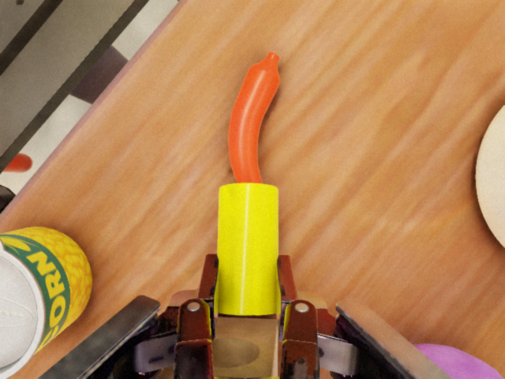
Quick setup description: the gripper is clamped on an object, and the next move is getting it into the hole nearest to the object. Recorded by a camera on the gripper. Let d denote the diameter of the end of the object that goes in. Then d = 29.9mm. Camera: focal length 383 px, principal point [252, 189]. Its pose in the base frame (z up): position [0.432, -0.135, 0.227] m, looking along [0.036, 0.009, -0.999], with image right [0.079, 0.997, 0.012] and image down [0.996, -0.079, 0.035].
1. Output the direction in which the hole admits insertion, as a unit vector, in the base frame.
[1.00, -0.08, 0.00]
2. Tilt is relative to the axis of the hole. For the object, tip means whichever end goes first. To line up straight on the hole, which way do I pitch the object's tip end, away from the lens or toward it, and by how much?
Away from the lens, 13°
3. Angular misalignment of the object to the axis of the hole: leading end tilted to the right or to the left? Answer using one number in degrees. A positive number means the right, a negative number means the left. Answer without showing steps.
-1
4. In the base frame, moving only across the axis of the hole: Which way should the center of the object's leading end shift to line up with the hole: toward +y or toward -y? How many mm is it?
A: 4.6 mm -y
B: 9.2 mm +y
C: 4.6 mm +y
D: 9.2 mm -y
D
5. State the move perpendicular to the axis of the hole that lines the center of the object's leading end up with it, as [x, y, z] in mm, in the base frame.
[-0.8, -9.2, -0.3]
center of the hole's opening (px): [227, 351]
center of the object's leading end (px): [247, 311]
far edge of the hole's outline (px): [228, 337]
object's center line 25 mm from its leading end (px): [247, 257]
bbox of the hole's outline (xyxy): [194, 338, 259, 367]
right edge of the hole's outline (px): [260, 351]
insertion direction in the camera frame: [0.00, 1.00, 0.04]
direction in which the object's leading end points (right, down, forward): [-0.01, 0.98, -0.19]
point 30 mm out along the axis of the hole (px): [227, 289]
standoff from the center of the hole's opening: 19.5 mm
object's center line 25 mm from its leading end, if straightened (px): [247, 259]
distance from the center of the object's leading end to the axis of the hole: 9.2 mm
